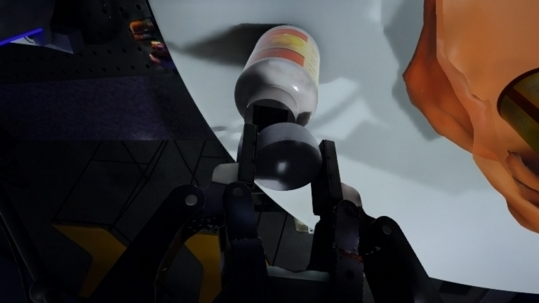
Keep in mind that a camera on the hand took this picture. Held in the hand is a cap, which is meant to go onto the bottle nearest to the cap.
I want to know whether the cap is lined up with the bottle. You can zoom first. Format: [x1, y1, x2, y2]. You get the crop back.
[230, 60, 370, 200]
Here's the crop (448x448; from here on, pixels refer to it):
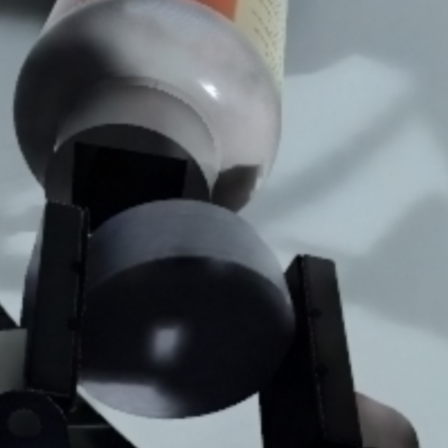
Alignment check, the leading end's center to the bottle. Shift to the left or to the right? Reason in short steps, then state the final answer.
Leading end at [170, 280], bottle at [126, 197]
Gap along the axis ≈ 14.2 mm
Pushed straight on, it lands at [179, 232]
Its miss has a component of 60.2 px to the right
Scale that way ≈ 5.22 px/mm
Offset = 60.2 / 5.22 = 11.5 mm
Answer: left
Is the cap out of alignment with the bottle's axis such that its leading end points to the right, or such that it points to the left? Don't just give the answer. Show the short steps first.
Leading end at [170, 280]
10 mm back along its center line: [176, 318]
If it were straight, that would be at [163, 318]
The difference has a component of 11.9 px to the right
At about 5.78 px/mm, that's 11.9 / 5.78 = 2.1 mm
Its back end leans asin(2.1 / 10) = 12° that way, so its leading end points to the left
Answer: left
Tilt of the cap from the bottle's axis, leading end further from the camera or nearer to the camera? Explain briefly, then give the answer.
Leading end at [170, 280]
10 mm back along its center line: [176, 318]
If it were straight, that would be at [163, 318]
The difference has a component of 1.4 px nearer to the camera
At about 4.13 px/mm, that's 1.4 / 4.13 = 0.3 mm
Its back end leans asin(0.3 / 10) = 2° that way, so its leading end points further from the camera
Answer: further
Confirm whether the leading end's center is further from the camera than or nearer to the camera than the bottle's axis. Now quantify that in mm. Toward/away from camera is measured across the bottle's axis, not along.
further, 5.5 mm
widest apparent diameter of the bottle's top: 169 px
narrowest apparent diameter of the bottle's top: 134 px
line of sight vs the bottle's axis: 37°
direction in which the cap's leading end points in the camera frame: [-0.05, -0.67, 0.74]
